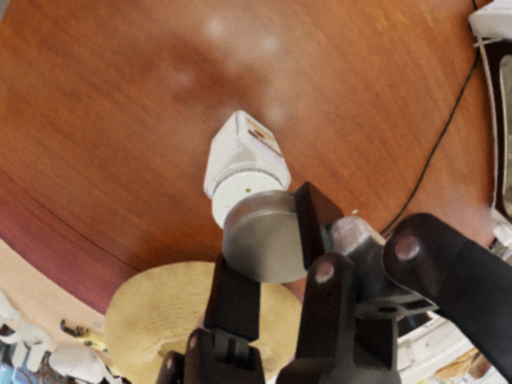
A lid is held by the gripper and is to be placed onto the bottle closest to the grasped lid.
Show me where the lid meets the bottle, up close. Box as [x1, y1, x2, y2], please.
[160, 100, 350, 290]
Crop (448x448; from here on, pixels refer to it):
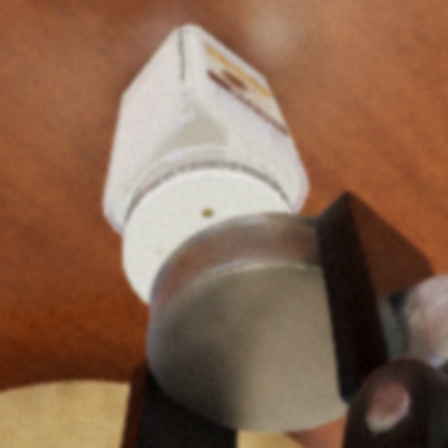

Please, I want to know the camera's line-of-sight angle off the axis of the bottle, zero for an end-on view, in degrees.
37

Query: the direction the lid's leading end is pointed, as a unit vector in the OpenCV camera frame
[0.03, -0.55, 0.84]

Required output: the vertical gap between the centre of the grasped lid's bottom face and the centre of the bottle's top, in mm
24.6

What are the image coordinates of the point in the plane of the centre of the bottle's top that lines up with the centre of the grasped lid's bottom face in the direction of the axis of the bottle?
(254, 236)

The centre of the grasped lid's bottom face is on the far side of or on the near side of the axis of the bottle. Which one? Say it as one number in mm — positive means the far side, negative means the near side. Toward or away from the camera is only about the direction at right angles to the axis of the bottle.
-4.0

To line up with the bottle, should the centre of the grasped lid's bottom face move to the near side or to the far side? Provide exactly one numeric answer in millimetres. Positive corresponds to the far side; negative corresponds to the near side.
+4.0

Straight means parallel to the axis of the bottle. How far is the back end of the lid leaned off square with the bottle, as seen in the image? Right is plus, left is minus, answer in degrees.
-7°
